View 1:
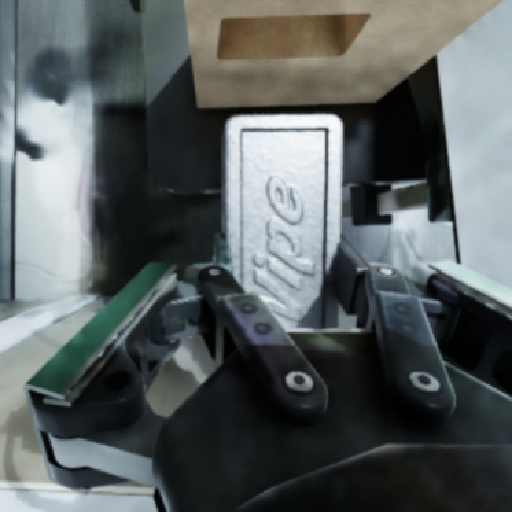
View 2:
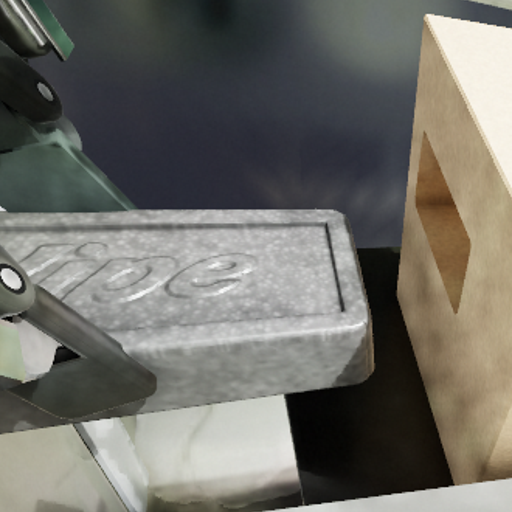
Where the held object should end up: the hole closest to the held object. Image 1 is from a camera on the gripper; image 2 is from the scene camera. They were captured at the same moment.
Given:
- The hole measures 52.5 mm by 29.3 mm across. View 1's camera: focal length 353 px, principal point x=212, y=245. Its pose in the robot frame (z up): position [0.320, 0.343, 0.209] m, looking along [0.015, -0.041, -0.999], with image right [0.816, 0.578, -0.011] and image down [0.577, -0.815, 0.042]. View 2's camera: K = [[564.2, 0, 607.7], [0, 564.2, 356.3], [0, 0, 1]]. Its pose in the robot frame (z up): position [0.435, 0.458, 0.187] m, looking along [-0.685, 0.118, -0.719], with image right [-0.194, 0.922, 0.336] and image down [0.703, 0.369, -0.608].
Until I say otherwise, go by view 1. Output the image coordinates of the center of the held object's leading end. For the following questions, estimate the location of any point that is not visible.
x=277, y=119

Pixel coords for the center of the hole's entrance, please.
x=287, y=39

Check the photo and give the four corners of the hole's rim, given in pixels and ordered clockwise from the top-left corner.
x=218, y=18, x=374, y=13, x=342, y=56, x=217, y=60

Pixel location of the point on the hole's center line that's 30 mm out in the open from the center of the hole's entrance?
x=289, y=120

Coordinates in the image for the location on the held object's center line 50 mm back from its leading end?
x=277, y=228

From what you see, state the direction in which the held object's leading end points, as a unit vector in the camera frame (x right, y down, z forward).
[-0.01, -1.00, -0.07]

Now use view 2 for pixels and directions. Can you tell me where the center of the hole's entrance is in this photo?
x=439, y=221

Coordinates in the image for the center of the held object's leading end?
x=364, y=294

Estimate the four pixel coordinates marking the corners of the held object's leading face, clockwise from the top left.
x=351, y=212, x=377, y=321, x=376, y=377, x=353, y=273

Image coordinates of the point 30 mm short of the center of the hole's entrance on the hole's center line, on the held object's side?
x=329, y=222

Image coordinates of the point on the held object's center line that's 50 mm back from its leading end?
x=169, y=308

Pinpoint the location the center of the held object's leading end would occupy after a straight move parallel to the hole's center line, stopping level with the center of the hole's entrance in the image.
x=429, y=289

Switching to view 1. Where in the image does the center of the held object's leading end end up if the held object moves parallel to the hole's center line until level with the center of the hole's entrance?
x=276, y=73

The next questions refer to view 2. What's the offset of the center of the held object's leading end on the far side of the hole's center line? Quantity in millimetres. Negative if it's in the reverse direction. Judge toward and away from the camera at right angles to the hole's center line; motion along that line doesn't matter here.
+19.3

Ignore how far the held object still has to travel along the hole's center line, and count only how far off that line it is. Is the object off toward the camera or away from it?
away

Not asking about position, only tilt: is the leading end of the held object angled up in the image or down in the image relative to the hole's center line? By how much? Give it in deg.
0 degrees

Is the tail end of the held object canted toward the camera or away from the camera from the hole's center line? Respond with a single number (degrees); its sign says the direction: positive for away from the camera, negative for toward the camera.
+2

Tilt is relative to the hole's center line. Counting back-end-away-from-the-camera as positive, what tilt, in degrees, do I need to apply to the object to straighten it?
-2 degrees
